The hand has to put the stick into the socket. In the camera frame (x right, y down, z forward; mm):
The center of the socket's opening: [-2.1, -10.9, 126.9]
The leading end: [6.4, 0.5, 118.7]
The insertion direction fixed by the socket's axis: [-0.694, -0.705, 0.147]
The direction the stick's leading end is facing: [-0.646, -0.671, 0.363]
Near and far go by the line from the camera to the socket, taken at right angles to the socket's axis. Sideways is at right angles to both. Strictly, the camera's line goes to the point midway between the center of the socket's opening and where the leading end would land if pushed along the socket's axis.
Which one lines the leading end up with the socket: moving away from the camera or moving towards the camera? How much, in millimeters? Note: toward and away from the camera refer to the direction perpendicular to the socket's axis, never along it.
Away, 6 mm
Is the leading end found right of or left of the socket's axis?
Left
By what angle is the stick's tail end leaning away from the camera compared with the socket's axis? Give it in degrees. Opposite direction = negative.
-13
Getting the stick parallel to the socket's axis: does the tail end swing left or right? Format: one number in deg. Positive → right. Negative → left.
0
